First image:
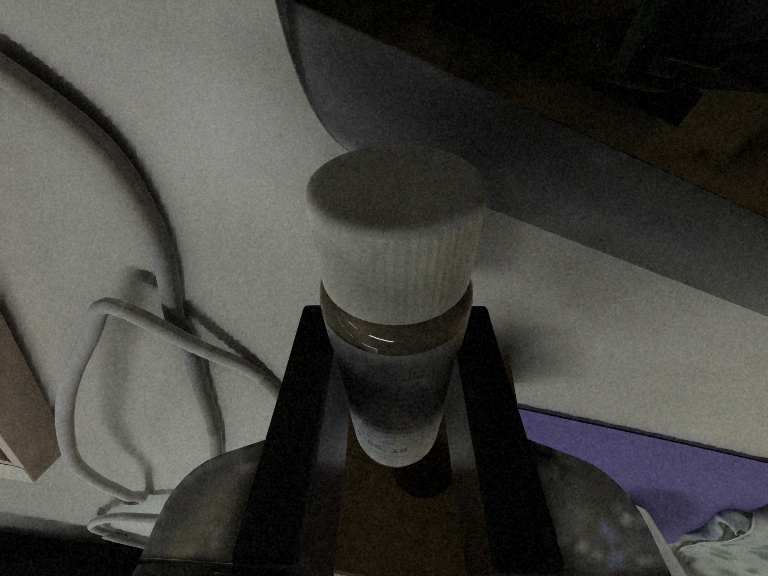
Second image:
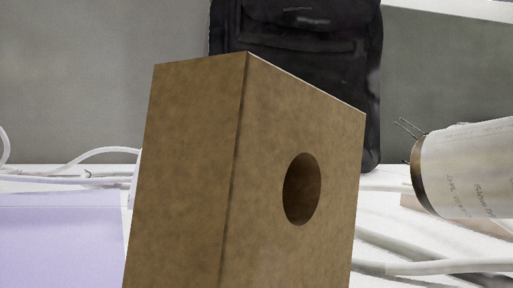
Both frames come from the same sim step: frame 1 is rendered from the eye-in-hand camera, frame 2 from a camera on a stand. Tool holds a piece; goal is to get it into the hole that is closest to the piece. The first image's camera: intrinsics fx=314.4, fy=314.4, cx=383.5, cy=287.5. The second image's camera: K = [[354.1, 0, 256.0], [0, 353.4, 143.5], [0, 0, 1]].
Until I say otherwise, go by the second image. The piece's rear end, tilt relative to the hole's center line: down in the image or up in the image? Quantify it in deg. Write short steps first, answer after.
Leading end at [429, 175]
10 mm back along its center line: [468, 171]
If it were straight, that would be at [471, 179]
The difference has a component of 6.8 px up in the image
At about 3.84 px/mm, that's 6.8 / 3.84 = 1.8 mm
Its rear end leans asin(1.8 / 10) = 10° that way, so its leading end points down in the image
Final answer: 10° up

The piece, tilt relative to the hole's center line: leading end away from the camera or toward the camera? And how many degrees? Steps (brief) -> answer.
If it were straight, the piece would be seen about 78° from end-on
It's seen about 64° from end-on
Its rear end leans 78 - 64 = 14° toward the camera, so its leading end points away from the camera
Final answer: 14° away

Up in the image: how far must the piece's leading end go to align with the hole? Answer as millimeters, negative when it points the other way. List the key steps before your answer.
Leading end at [429, 175], hole at [303, 188]
Gap along the axis ≈ 39.6 mm
Pushed straight in, it lands at [306, 163]
Its miss has a component of 26.0 px up in the image
Scale that way ≈ 2.88 px/mm
Offset = 26.0 / 2.88 = 9.0 mm
Final answer: -9.0

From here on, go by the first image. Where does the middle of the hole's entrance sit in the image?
[423, 460]

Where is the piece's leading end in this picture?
[396, 424]

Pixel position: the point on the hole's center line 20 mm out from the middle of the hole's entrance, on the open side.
[413, 432]

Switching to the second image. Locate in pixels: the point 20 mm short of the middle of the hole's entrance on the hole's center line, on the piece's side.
[358, 197]

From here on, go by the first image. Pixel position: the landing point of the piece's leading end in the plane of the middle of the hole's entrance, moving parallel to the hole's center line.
[420, 486]
